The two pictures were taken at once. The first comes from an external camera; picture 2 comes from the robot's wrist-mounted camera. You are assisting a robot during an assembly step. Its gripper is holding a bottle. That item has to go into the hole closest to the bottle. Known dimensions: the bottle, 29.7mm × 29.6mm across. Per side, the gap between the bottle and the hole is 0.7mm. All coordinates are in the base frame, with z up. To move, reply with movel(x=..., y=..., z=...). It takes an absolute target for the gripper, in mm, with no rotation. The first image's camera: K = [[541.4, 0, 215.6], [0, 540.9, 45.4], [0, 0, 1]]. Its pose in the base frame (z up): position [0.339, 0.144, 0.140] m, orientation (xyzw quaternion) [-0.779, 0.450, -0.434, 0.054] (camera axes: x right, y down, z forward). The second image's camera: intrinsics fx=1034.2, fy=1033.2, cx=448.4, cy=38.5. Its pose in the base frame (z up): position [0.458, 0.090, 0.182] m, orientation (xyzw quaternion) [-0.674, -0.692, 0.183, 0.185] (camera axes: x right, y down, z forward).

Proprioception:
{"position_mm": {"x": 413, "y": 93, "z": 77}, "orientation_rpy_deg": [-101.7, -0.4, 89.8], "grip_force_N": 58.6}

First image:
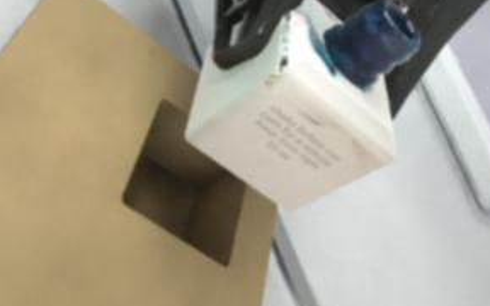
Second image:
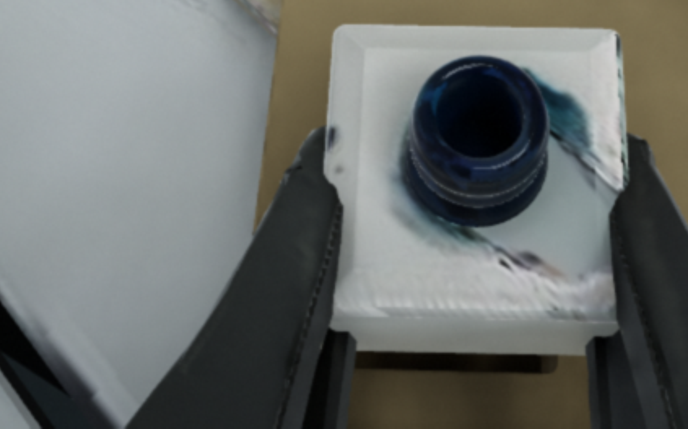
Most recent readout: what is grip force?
58.6 N
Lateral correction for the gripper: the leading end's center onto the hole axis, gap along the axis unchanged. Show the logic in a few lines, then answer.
Now at {"x": 413, "y": 93, "z": 77}
Move by {"x": -3, "y": -3, "z": 0}
x: 413 - 3 = 410
y: 93 - 3 = 90
z: 77 + 0 = 77
=> movel(x=410, y=90, z=77)
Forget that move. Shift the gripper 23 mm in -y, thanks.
movel(x=413, y=70, z=77)
